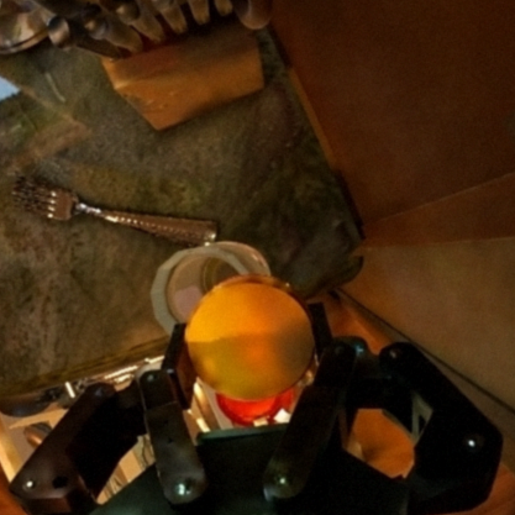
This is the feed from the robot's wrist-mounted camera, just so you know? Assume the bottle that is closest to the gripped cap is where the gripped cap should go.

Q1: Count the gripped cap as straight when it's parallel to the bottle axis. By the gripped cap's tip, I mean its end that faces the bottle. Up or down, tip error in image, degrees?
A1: Up 2°
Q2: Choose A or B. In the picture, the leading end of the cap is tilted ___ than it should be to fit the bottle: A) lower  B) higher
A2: B
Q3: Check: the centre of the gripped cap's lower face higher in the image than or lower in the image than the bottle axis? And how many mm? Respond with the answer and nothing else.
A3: Lower, 14 mm
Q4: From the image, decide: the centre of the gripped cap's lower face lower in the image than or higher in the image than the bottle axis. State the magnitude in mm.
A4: Lower, 14 mm
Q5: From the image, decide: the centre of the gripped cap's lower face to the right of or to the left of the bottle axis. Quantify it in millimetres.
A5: Right, 25 mm
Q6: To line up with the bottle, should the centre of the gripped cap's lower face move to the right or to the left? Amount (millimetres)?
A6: Left, 25 mm
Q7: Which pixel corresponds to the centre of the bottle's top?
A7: [200, 297]
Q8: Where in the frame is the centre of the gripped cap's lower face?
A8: [252, 331]
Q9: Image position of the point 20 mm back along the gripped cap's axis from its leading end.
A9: [249, 341]
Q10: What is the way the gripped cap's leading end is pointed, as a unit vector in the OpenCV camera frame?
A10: [0.08, 0.16, 0.98]
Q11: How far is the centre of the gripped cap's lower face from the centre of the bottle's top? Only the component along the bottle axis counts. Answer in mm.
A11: Hard to tell from nearly end-on: probably 3 to 25 mm. A look from the side would help.
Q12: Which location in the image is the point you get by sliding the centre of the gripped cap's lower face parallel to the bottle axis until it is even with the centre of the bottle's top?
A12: [253, 328]
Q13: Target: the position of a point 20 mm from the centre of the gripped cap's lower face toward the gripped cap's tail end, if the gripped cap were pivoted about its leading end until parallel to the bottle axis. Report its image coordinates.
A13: [249, 339]
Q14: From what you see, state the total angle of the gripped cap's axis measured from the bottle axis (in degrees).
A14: 2°
